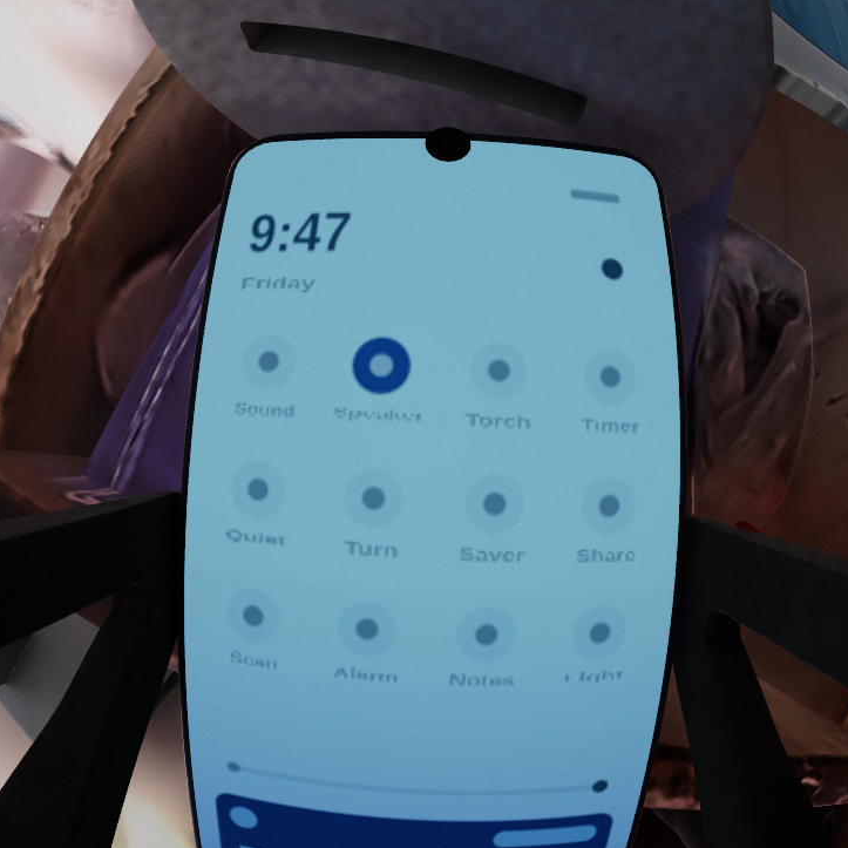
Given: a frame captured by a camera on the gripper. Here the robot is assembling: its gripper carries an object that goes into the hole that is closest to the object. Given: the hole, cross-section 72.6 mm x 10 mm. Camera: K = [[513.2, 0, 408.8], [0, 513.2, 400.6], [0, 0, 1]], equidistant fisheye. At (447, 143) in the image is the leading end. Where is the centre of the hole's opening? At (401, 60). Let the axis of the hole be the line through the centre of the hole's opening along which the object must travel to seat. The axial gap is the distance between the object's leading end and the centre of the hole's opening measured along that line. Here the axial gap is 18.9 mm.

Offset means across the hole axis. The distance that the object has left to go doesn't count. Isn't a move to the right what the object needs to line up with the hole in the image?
No
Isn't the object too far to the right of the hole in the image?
Yes
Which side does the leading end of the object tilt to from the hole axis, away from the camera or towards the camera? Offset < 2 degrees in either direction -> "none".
away
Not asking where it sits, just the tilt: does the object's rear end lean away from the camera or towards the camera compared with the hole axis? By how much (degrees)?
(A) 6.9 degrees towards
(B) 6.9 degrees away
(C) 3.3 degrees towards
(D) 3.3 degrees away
A
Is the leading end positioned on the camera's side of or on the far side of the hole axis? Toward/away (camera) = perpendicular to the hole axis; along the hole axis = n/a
camera's side
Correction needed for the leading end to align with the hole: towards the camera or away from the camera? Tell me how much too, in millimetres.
7 mm away
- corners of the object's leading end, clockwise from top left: (254, 131), (640, 146), (624, 174), (268, 160)
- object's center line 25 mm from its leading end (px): (443, 277)
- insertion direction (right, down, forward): [0.36, -0.93, 0.12]
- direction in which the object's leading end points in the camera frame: [0.05, -0.99, 0.16]
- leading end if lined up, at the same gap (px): (362, 128)
